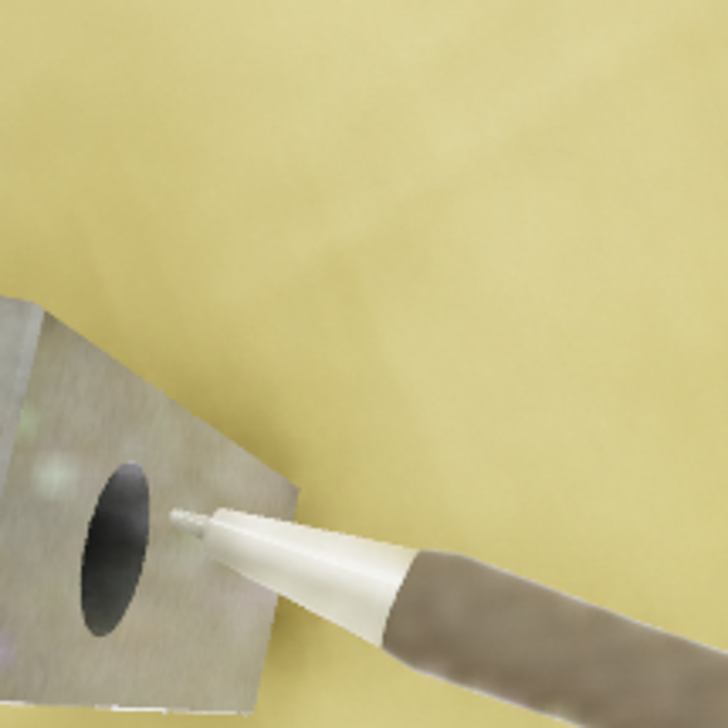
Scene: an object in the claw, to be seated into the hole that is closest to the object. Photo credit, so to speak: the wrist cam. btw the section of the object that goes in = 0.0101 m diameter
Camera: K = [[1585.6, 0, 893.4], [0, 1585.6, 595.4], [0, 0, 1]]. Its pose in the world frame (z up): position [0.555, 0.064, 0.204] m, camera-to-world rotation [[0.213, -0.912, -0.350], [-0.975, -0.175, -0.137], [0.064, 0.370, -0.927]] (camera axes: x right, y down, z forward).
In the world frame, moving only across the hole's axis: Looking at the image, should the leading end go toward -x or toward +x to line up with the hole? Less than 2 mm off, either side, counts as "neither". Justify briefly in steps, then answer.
Move toward the bottom of the picture ≈ 3.2 mm, along [-0.92, 0.00, 0.39]
Move away from the viewer ≈ -4.0 mm, along [-0.39, 0.00, -0.92]
x: 3.2 × -0.92 + -4.0 × -0.39 = -1.4 mm
So: neither
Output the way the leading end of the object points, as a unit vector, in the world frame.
[0.17, 0.98, -0.07]
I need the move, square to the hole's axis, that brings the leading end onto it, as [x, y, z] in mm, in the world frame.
[-1.4, 0.0, 4.9]
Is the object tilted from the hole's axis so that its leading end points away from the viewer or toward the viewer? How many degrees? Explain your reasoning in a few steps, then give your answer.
If it were straight, the object would be seen about 73° from end-on
It's seen about 74° from end-on
Its rear end leans 74 - 73 = 1° away from the viewer, so its leading end points toward the viewer
So: Toward, 1°
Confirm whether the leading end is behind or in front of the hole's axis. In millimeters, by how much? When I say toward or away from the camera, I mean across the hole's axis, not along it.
Behind, 4.0 mm
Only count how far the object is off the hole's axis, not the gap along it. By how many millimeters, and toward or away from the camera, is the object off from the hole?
4.0 mm away from the camera.
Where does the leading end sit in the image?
(172, 516)
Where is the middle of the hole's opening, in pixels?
(116, 549)
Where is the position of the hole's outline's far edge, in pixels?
(146, 553)
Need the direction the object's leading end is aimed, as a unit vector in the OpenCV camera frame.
[-0.93, -0.35, -0.13]
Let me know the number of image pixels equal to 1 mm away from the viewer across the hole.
4.6
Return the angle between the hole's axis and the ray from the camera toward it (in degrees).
72°
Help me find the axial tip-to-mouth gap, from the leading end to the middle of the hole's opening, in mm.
2.3 mm
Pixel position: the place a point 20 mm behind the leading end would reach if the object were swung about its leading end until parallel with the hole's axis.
(431, 562)
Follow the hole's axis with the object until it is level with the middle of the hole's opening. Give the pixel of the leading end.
(142, 511)
